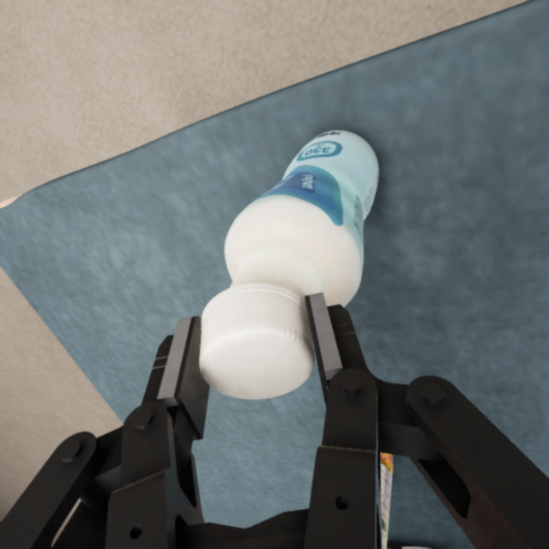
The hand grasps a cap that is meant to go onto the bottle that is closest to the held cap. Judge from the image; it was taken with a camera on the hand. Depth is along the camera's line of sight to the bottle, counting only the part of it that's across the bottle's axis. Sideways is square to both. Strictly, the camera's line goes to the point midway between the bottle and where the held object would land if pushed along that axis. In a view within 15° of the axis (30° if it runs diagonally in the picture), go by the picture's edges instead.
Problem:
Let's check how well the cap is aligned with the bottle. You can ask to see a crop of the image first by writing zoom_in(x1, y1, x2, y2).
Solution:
zoom_in(160, 230, 370, 440)
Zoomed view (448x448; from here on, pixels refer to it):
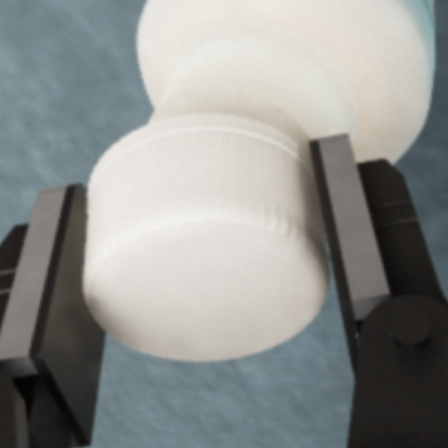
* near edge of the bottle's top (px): (266, 98)
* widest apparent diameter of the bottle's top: 189 px
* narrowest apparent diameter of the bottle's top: 138 px
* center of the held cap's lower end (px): (204, 196)
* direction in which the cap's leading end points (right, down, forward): [-0.07, -0.66, 0.75]

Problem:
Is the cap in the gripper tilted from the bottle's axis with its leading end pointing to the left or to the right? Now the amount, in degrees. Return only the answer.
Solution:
left, 22°

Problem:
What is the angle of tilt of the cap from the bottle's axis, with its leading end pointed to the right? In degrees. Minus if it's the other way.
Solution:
-22
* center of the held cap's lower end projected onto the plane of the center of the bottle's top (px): (222, 162)
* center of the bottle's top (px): (231, 165)
